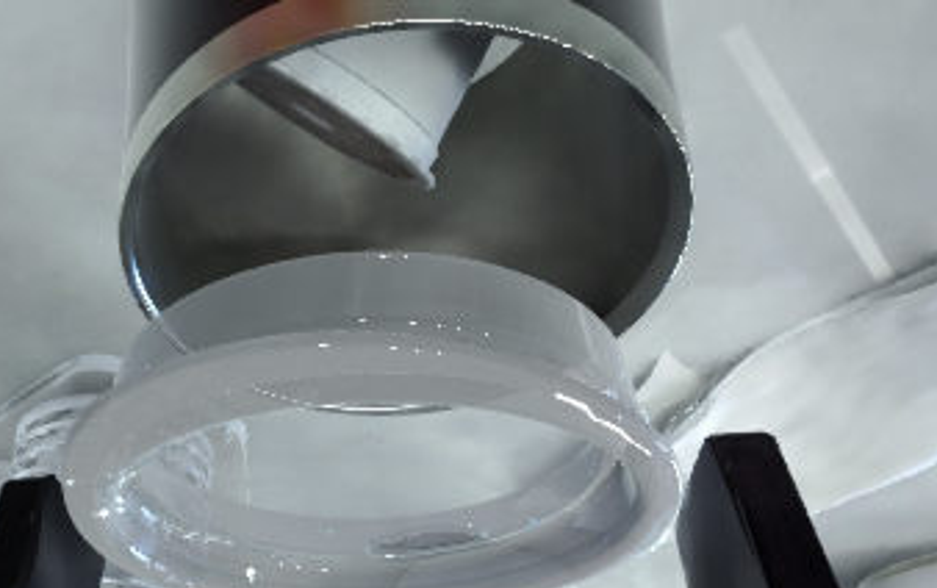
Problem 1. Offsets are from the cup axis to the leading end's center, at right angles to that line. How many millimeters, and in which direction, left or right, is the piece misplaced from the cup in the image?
4.9 mm, left

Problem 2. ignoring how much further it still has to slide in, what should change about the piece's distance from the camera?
make it closer

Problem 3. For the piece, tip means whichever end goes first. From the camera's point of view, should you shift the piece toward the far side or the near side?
The near side

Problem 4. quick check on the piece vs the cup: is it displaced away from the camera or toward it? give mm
away from the camera, 10.6 mm
